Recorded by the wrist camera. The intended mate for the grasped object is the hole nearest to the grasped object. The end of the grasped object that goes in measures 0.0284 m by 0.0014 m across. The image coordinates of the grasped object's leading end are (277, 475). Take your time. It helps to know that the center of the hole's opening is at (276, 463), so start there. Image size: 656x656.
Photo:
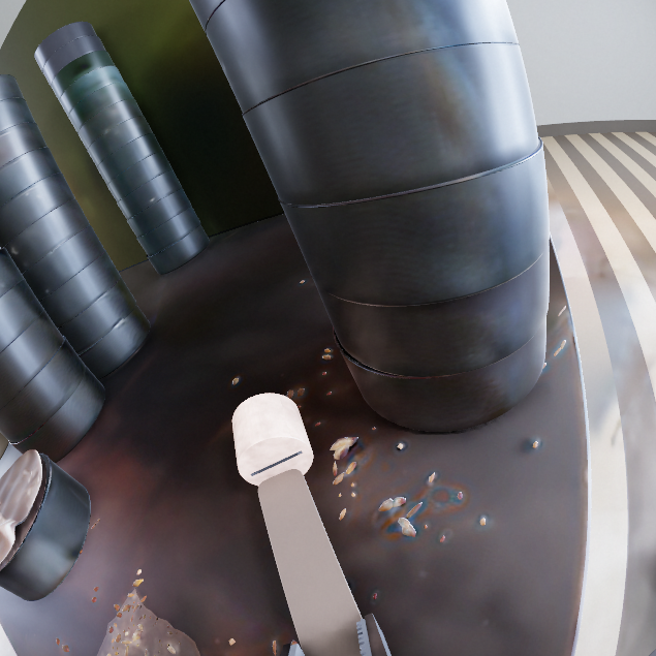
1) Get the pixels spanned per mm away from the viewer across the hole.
1.1
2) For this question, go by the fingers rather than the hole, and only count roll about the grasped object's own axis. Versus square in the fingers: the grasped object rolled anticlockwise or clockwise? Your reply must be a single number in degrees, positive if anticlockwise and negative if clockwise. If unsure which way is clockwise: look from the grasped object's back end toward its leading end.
-1
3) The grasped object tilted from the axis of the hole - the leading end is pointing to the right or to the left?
left
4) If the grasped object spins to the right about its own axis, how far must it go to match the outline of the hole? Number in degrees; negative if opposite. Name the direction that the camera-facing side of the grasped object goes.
-6
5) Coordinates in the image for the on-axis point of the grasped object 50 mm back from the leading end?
(301, 547)
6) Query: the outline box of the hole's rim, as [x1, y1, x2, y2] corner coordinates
[254, 452, 298, 474]
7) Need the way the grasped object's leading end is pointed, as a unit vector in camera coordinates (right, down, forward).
[-0.29, -0.52, 0.81]
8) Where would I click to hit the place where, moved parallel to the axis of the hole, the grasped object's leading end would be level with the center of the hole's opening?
(274, 463)
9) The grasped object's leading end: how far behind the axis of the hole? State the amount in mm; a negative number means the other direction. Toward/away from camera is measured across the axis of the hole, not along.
-0.3
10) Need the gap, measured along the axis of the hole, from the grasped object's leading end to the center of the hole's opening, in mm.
8.9 mm
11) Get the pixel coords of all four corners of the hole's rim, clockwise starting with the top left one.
(254, 472), (296, 452), (298, 454), (255, 474)
